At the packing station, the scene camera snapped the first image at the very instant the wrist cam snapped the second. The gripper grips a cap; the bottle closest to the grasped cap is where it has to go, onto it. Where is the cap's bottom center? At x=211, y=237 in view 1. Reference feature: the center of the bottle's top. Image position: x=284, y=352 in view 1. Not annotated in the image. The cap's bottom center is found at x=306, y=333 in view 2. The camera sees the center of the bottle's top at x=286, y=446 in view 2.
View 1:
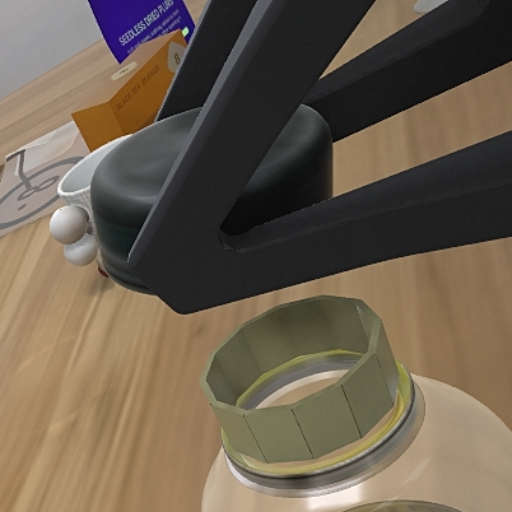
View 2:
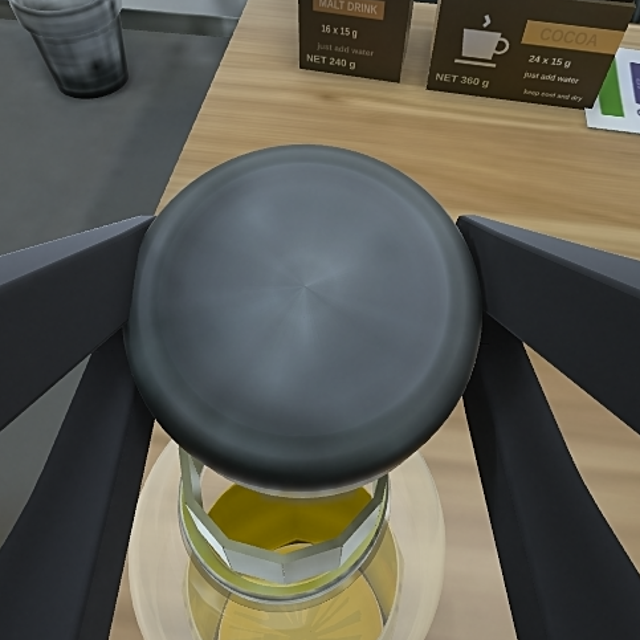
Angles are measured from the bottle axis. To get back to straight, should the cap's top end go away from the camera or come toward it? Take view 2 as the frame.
Away
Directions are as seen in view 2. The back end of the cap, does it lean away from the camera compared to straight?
No
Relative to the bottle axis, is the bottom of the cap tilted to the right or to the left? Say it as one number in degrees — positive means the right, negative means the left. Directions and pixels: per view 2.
1
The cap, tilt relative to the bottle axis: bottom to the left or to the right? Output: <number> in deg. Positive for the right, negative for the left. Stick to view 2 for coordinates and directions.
1
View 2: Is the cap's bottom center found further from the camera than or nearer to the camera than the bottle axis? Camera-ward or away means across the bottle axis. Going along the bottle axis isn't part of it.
Further
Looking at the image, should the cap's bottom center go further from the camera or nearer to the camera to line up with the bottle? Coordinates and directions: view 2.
Nearer
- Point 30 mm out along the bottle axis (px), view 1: x=232, y=230
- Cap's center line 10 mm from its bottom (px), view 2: x=305, y=310
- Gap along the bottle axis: 29 mm
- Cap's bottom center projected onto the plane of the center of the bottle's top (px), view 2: x=307, y=421
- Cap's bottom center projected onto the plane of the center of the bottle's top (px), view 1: x=262, y=350
